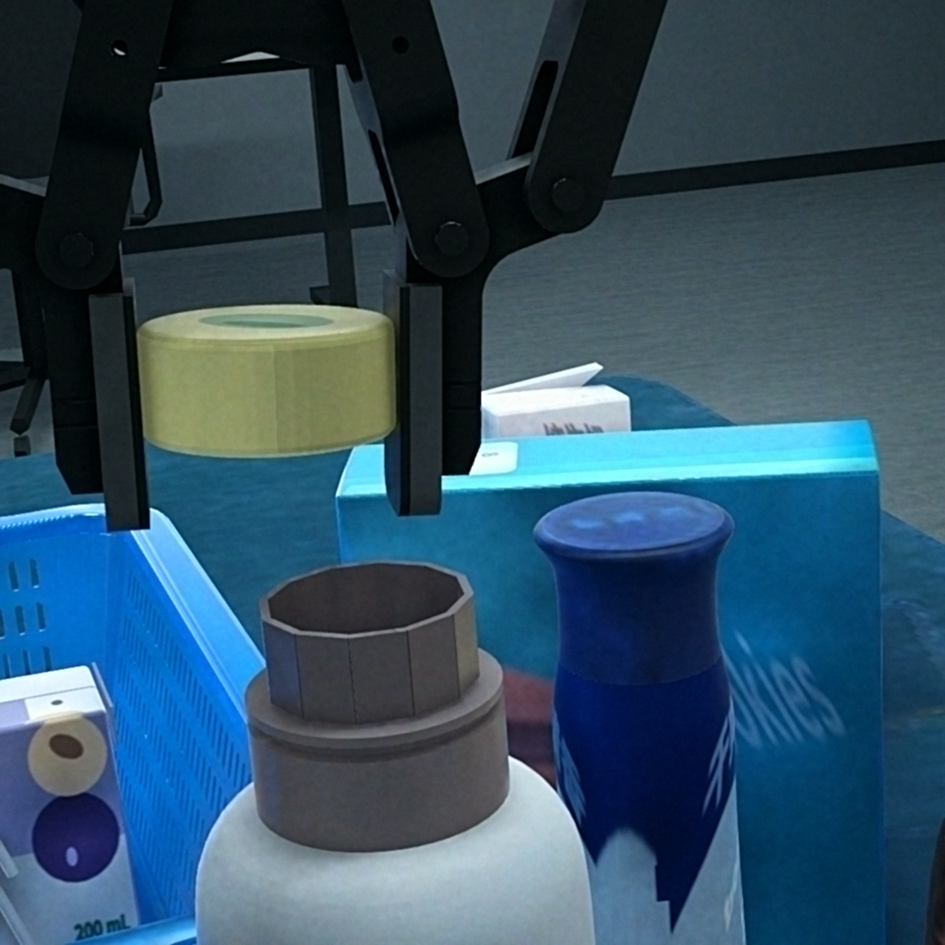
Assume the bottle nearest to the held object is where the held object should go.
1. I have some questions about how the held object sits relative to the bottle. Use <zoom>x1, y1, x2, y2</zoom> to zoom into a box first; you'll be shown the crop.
<zoom>50, 240, 620, 810</zoom>
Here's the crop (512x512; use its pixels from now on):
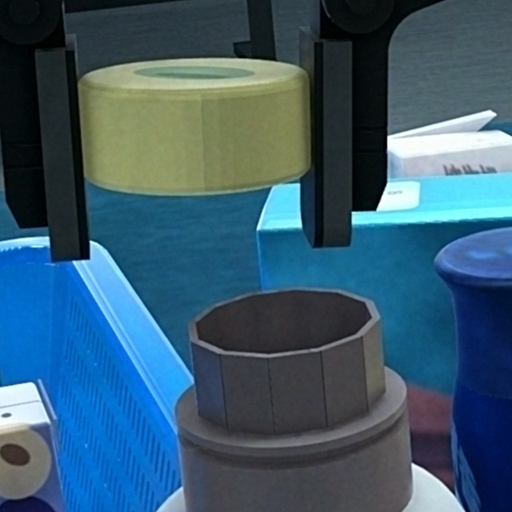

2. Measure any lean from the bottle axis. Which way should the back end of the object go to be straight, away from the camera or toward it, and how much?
Toward the camera, 4 degrees.

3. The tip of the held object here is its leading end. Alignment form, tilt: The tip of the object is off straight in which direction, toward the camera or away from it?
The tip is off straight by 4° toward the camera.

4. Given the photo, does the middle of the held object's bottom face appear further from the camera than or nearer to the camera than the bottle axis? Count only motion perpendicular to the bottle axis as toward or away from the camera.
further

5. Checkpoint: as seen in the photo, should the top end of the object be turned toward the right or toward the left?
left

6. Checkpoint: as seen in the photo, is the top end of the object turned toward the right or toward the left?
right

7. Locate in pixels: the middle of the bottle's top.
[282, 320]

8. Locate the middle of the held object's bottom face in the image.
[197, 173]

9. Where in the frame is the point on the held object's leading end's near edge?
[198, 197]

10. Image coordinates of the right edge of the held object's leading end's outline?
[311, 169]

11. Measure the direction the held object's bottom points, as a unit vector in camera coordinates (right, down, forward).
[0.02, 0.98, 0.22]

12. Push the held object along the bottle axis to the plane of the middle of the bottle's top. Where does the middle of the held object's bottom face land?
[212, 310]

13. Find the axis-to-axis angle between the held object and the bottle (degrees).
5°
